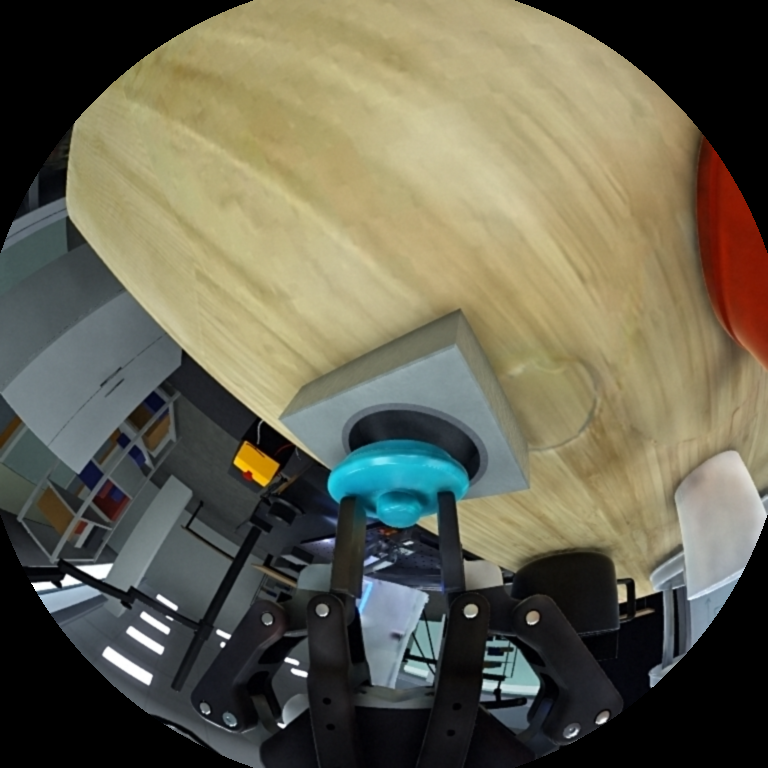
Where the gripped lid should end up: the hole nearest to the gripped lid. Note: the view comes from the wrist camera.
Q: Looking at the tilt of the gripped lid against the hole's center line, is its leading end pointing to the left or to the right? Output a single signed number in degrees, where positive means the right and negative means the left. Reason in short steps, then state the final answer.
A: Leading end at (397, 472)
20 mm back along its center line: (398, 515)
If it were straight, that would be at (384, 513)
The difference has a component of 14.0 px to the right
At about 2.61 px/mm, that's 14.0 / 2.61 = 5.4 mm
Its rear end leans asin(5.4 / 20) = 16° that way, so its leading end points to the left
Answer: -16
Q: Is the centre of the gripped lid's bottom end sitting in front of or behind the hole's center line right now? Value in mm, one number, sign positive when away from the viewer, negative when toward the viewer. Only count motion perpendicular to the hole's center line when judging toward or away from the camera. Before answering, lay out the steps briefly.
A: Leading end at (397, 472), hole at (411, 458)
Gap along the axis ≈ 6.8 mm
Pushed straight in, it lands at (401, 459)
Its miss has a component of 3.8 px away from the viewer
Scale that way ≈ 1.3 px/mm
Offset = 3.8 / 1.3 = 2.9 mm
Answer: 2.9
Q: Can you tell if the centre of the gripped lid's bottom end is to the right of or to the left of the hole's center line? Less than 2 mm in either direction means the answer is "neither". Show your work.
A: Leading end at (397, 472), hole at (411, 458)
Gap along the axis ≈ 6.8 mm
Pushed straight in, it lands at (401, 459)
Its miss has a component of 9.3 px to the left
Scale that way ≈ 2.31 px/mm
Offset = 9.3 / 2.31 = 4.0 mm
Answer: Left
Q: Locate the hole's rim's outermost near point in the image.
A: (426, 412)
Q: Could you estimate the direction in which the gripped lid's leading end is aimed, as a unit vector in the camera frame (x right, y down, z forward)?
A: [0.02, -0.66, 0.75]
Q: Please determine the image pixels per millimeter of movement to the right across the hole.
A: 2.3
